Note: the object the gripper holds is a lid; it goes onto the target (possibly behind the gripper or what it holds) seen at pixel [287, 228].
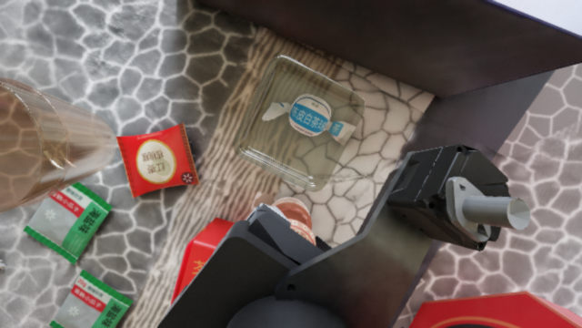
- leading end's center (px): [287, 241]
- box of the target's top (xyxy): [266, 208, 309, 248]
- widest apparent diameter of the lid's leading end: 55 px
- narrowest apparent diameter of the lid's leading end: 44 px
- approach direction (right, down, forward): [0.01, -0.12, 0.99]
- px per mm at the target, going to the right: 1.1
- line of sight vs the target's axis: 22.9°
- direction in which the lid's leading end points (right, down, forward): [0.11, -0.36, 0.93]
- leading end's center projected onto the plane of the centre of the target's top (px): [288, 230]

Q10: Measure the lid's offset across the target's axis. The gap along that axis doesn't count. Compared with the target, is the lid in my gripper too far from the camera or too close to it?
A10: It's too far from the camera.

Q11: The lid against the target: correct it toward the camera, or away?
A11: toward the camera

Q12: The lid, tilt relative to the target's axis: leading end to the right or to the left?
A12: right

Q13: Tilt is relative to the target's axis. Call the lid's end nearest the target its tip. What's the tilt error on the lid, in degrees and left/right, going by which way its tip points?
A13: 5.6° right

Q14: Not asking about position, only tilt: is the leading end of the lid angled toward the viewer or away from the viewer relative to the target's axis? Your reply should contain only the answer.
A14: toward

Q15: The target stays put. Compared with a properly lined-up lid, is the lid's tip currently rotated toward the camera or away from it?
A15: The tip is rotated 14.6° toward the camera.
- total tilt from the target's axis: 15.6°
